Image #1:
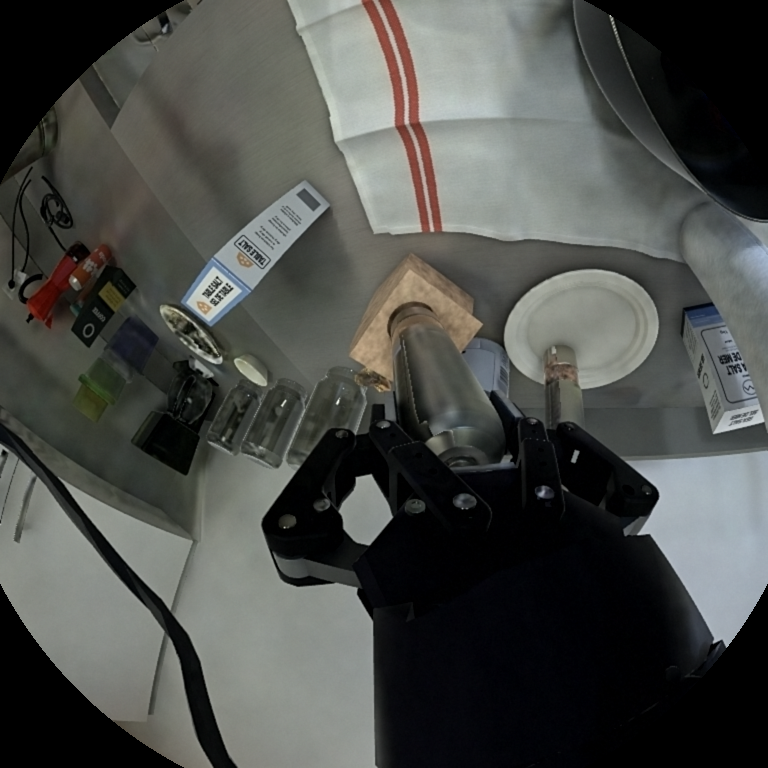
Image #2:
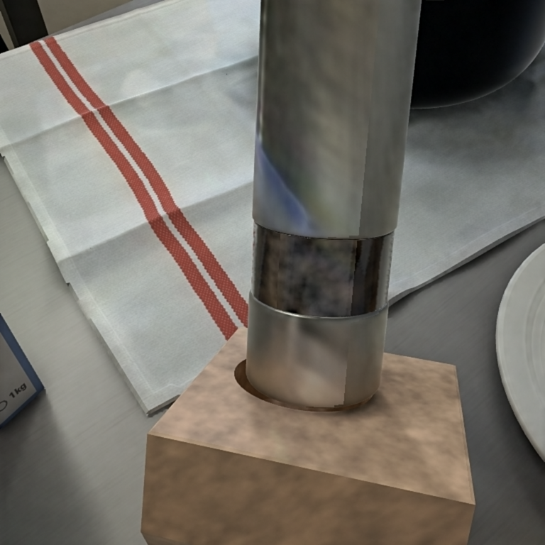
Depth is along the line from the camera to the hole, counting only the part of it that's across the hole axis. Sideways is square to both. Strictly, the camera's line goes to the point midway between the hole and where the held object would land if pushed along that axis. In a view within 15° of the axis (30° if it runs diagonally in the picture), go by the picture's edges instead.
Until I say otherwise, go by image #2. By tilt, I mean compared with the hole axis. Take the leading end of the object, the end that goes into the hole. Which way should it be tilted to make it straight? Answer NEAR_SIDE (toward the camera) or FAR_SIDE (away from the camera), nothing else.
NEAR_SIDE

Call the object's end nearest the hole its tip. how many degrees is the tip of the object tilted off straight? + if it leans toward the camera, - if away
-3°

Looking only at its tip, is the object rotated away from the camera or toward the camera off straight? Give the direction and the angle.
Away from the camera, 3°

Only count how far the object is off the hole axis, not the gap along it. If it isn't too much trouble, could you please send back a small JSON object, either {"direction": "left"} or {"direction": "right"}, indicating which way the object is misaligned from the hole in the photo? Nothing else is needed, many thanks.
{"direction": "right"}

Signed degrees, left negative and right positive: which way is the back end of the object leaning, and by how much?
-3°

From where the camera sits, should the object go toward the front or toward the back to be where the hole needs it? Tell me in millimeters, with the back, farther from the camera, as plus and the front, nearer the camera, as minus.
+1.8 mm

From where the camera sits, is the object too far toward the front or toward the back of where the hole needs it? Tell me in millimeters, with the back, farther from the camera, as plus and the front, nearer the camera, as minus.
-1.8 mm

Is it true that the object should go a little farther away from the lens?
Yes
